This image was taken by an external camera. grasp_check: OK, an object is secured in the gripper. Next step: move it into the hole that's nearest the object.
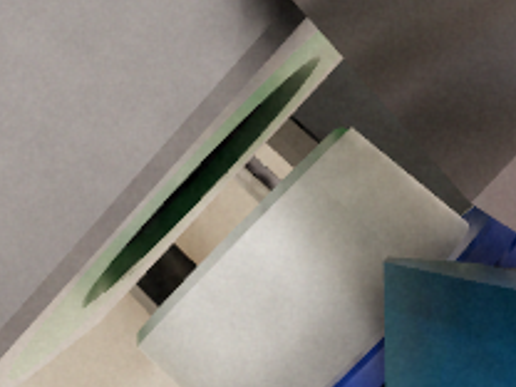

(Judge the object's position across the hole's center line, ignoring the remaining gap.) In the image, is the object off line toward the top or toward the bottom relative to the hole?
Toward the bottom

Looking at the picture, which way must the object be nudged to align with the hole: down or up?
Up

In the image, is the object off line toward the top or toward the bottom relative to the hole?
Toward the bottom
